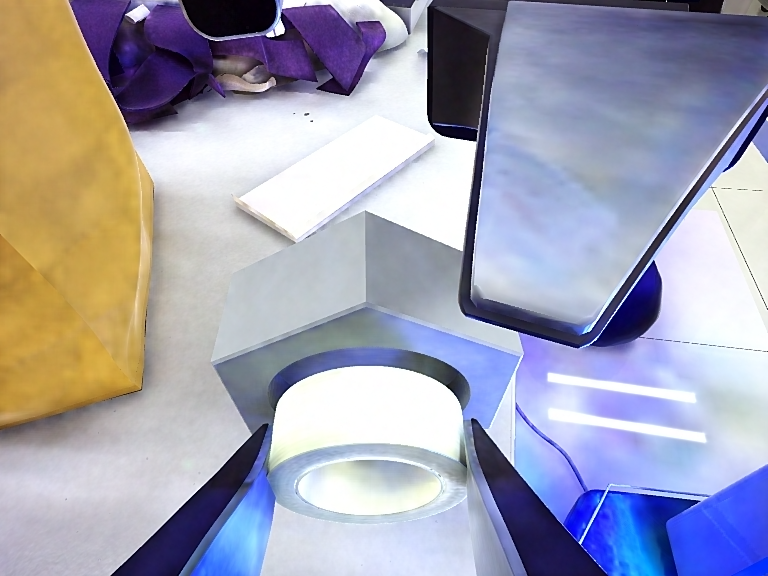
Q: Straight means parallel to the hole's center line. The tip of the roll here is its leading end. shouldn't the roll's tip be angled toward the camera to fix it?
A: yes
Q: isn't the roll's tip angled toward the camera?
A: no
